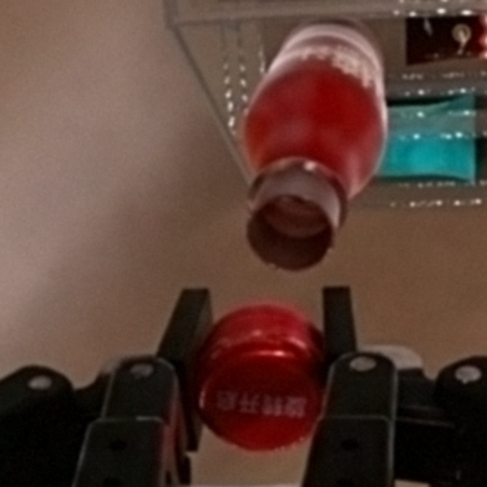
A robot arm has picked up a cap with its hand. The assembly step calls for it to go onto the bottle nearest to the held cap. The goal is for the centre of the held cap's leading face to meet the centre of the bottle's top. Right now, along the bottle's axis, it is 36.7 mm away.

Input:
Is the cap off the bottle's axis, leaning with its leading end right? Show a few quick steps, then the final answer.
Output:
Leading end at (265, 357)
10 mm back along its center line: (263, 380)
If it were straight, that would be at (258, 386)
The difference has a component of 3.5 px right
At about 4.75 px/mm, that's 3.5 / 4.75 = 0.7 mm
Its rear end leans asin(0.7 / 10) = 4° that way, so its leading end points left
Final answer: No
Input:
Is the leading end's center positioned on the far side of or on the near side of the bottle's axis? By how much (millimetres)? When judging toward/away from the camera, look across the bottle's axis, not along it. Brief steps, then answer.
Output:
Leading end at (265, 357), bottle at (290, 235)
Gap along the axis ≈ 36.7 mm
Pushed straight on, it lands at (285, 272)
Its miss has a component of 37.6 px to the far side
Scale that way ≈ 3.21 px/mm
Offset = 37.6 / 3.21 = 11.7 mm
Final answer: 11.7 mm to the far side
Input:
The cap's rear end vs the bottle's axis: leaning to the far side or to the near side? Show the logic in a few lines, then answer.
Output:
If it were straight, the cap would be seen about 40° from end-on
It's seen about 29° from end-on
Its rear end leans 40 - 29 = 11° to the near side, so its leading end points to the far side
Final answer: Near side
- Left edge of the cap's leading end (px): (203, 344)
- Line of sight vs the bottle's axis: 30°
